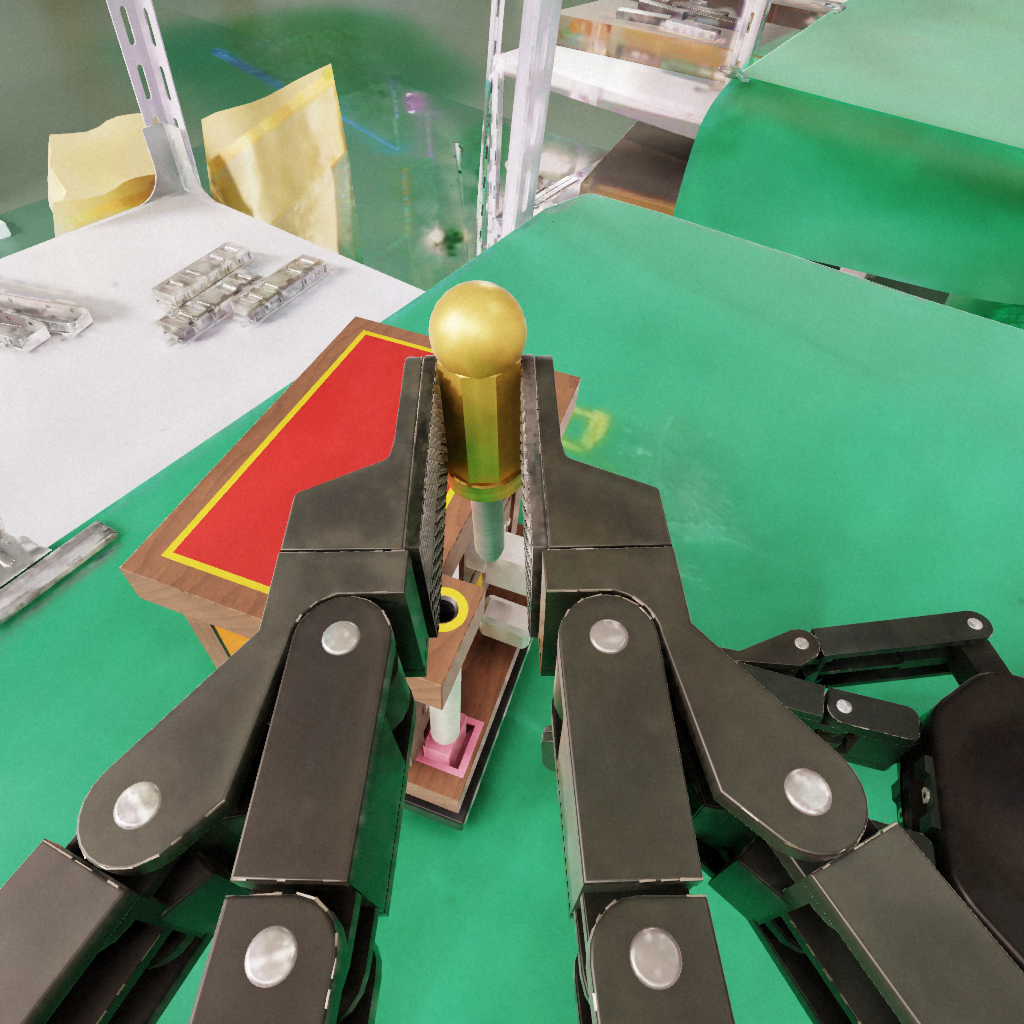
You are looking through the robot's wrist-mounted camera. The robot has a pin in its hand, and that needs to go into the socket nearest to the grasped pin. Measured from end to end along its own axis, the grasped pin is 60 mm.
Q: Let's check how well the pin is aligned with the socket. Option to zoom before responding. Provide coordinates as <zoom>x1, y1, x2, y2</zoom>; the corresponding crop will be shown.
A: <zoom>300, 440, 590, 730</zoom>
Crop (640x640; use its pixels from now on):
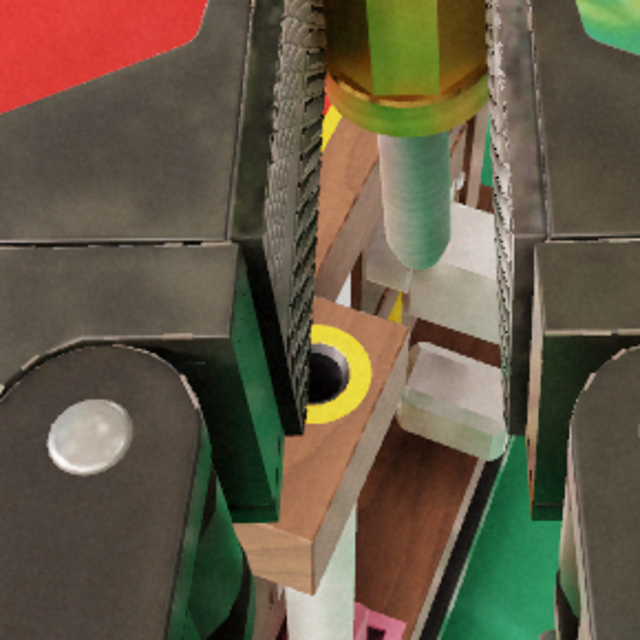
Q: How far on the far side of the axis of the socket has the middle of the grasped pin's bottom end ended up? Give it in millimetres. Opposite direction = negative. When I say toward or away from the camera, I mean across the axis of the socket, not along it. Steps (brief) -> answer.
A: Bottom at [419, 253], socket at [313, 373]
Gap along the axis ≈ 32.6 mm
Pushed straight in, it lands at [405, 427]
Its miss has a component of 52.8 px to the near side
Scale that way ≈ 7.8 px/mm
Offset = 52.8 / 7.8 = 6.8 mm
So: -6.8
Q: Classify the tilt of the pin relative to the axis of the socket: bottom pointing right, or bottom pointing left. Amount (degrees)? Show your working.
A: Bottom at [419, 253]
30 mm back along its center line: [407, 20]
If it were straight, that would be at [438, 22]
The difference has a component of 31.4 px left
At about 12.98 px/mm, that's 31.4 / 12.98 = 2.4 mm
Its upper end leans asin(2.4 / 30) = 5° that way, so its bottom points right
So: right, 5 degrees
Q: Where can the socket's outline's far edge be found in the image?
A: [315, 345]
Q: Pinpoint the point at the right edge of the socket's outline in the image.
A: [346, 373]
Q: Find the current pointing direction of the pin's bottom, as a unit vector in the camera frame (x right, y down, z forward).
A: [0.01, 0.65, 0.76]
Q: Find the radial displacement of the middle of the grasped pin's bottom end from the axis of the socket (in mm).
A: 12.5 mm
